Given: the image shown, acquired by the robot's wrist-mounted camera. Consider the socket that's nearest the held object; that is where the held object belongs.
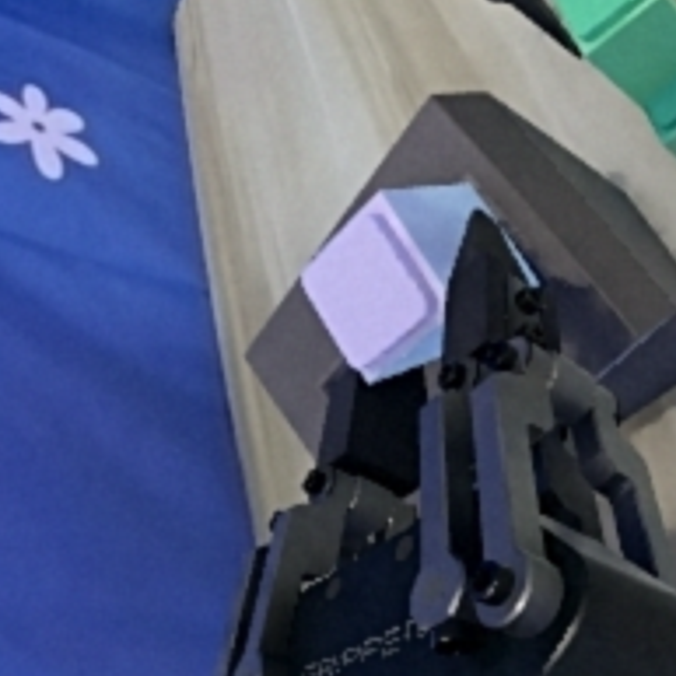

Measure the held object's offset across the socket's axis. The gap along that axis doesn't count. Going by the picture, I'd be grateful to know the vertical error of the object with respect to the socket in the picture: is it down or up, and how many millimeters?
Up, 2 mm
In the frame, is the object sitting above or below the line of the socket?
Above
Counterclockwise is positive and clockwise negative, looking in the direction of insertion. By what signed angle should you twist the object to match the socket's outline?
+5.1°
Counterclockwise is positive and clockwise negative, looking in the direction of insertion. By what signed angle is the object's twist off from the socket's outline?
-5.1°
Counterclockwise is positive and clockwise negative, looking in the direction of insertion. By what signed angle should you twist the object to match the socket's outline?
+5.1°
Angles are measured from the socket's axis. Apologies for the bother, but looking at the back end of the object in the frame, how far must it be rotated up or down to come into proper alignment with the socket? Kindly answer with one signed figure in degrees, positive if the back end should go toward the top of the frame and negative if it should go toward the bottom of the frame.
-3.1°
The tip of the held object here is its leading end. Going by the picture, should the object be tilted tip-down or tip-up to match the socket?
tip-up
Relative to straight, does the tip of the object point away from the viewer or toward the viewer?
away
